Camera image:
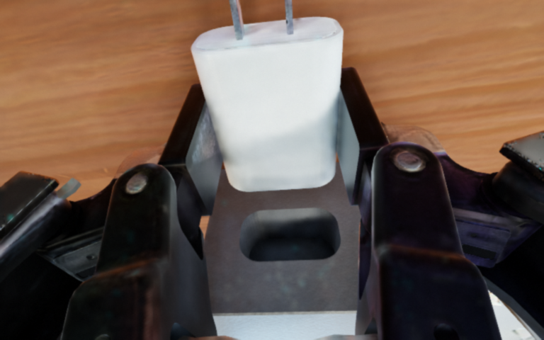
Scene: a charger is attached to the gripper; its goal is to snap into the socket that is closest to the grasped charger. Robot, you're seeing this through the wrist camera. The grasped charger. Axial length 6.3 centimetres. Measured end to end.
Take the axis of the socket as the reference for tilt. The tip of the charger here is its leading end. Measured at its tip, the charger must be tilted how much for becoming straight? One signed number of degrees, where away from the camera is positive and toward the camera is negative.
+2°

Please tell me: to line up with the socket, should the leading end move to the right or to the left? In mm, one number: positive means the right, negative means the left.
0.6

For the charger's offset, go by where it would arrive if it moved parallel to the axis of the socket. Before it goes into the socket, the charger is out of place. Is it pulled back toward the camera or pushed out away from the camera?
Pushed out

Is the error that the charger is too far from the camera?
Yes

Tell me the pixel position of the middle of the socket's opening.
(289,232)

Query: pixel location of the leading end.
(281,168)

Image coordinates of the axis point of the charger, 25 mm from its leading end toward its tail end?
(274,108)

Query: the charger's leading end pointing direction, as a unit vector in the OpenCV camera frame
[0.11, 0.75, 0.65]

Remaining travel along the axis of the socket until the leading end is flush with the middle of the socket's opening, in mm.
24.8 mm

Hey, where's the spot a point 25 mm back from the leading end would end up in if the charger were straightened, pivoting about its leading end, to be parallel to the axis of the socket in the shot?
(275,109)

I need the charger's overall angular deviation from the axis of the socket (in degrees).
2
